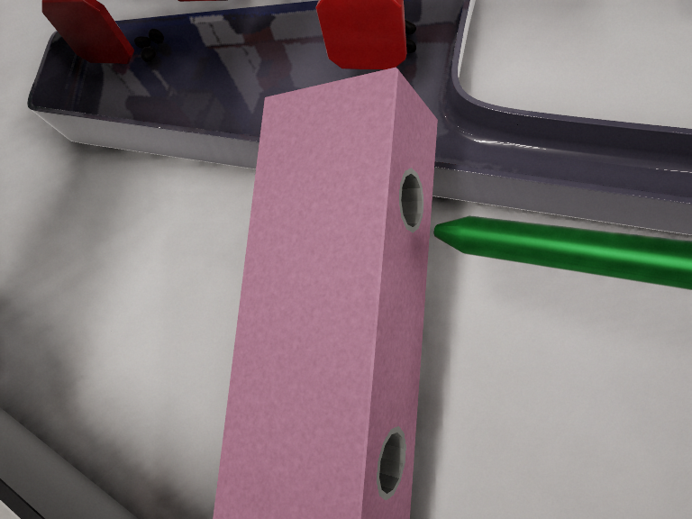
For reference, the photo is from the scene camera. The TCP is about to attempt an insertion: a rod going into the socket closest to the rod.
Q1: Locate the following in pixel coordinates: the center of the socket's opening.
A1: (412, 200)
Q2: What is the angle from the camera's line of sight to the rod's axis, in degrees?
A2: 69 deg
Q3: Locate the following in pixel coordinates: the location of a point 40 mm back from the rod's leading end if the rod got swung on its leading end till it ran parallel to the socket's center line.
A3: (624, 226)
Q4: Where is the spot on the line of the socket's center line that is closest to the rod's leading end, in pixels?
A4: (437, 199)
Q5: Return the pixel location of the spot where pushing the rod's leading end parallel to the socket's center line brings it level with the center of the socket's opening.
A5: (410, 231)
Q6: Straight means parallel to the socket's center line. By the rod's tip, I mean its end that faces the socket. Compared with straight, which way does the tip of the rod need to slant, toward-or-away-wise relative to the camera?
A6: Toward the camera
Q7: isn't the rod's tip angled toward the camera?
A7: no
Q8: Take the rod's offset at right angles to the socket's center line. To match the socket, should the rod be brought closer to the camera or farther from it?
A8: Farther
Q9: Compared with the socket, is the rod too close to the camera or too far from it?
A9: Too close
